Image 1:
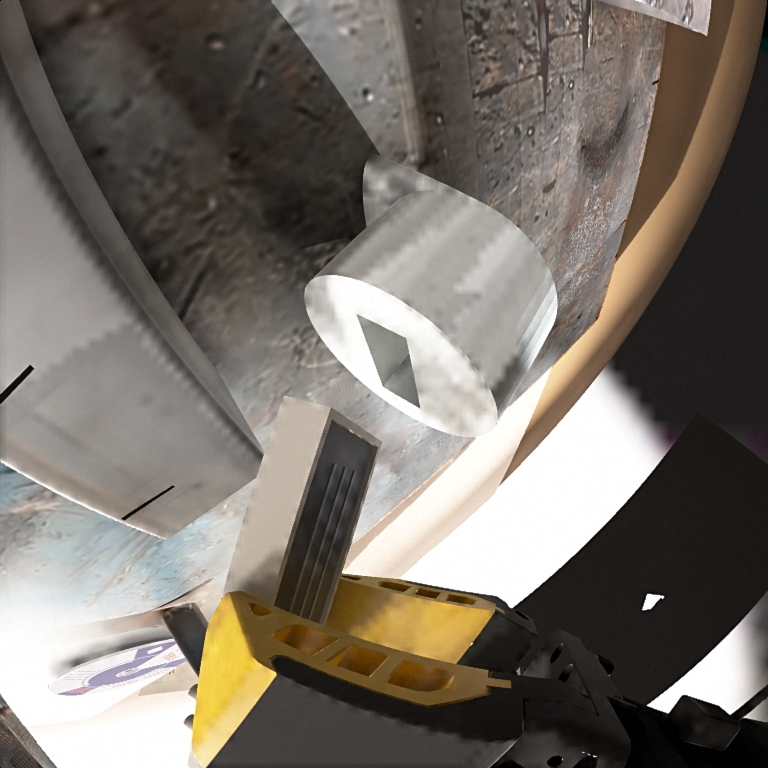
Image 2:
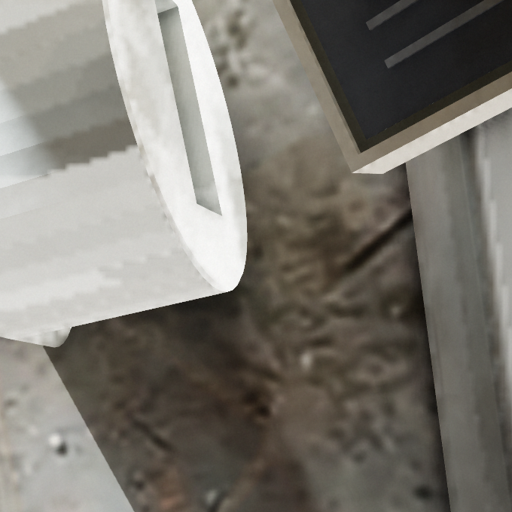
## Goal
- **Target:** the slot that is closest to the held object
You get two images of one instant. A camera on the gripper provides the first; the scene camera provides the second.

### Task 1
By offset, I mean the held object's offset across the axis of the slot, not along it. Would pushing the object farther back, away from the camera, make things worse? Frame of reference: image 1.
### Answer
No
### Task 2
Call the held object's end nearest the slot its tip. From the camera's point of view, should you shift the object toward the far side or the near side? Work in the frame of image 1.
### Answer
The far side
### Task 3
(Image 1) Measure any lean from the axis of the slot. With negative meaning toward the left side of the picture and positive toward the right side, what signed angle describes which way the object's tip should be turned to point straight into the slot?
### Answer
+20°
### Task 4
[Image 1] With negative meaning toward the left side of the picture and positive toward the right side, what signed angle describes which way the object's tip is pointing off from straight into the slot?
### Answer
-20°
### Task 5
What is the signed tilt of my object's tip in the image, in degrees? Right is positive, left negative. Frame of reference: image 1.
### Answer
-20°
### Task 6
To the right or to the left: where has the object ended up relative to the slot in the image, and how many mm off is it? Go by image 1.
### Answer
To the left, 2 mm
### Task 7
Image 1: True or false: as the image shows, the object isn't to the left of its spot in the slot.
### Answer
False
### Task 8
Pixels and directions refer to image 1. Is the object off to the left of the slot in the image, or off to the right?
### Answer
It's off to the left.
